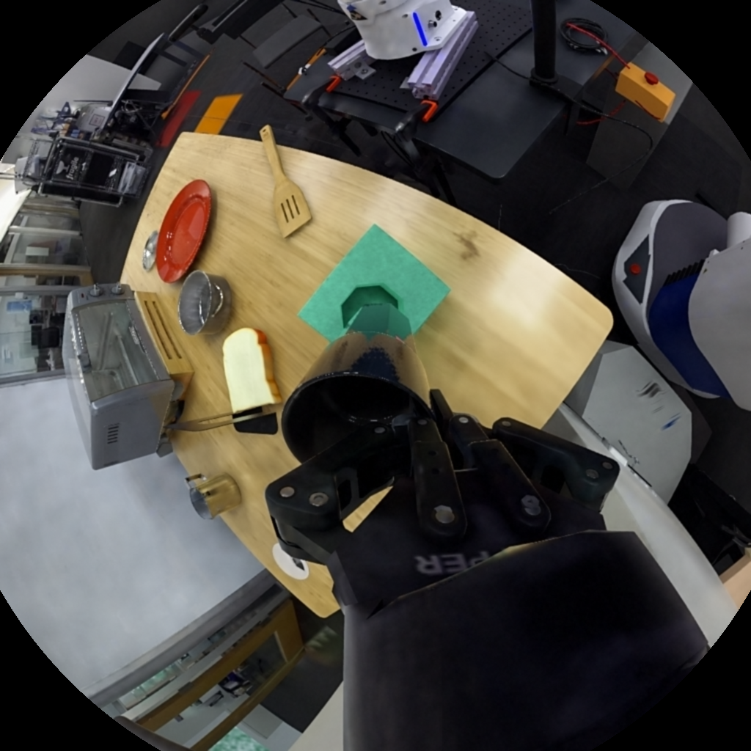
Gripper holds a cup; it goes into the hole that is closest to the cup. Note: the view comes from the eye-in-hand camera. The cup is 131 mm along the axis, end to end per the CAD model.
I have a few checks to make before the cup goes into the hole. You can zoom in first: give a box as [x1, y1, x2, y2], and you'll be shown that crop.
[260, 210, 520, 470]
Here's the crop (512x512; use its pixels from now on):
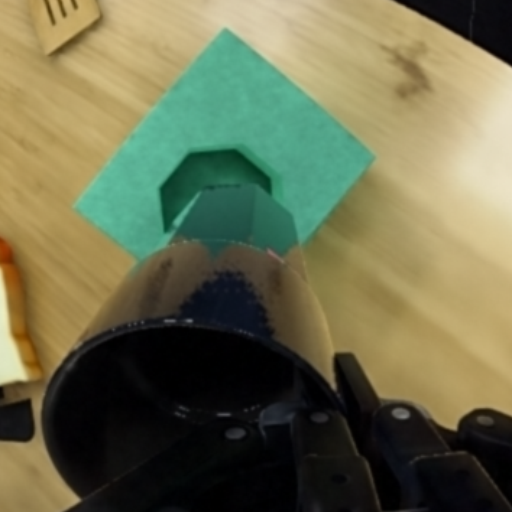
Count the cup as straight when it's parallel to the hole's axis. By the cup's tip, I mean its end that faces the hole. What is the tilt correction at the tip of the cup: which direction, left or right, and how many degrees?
Left, 9°
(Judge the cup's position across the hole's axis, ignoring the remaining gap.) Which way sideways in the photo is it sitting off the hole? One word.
right
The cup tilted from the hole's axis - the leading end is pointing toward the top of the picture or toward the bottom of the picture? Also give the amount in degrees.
18° up
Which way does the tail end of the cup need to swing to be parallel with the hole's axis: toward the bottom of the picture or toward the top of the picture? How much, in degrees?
18° up
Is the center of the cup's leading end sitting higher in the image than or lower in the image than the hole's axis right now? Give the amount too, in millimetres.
13.2 mm lower
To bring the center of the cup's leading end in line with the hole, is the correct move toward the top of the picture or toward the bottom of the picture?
Up
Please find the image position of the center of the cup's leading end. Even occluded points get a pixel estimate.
[235, 240]
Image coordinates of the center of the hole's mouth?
[221, 207]
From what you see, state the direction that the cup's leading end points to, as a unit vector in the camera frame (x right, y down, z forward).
[0.09, -0.52, 0.85]
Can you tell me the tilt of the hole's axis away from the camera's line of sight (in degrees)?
4
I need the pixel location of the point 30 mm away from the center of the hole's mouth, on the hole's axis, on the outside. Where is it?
[226, 209]
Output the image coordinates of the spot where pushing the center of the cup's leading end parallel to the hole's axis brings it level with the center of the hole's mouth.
[230, 235]
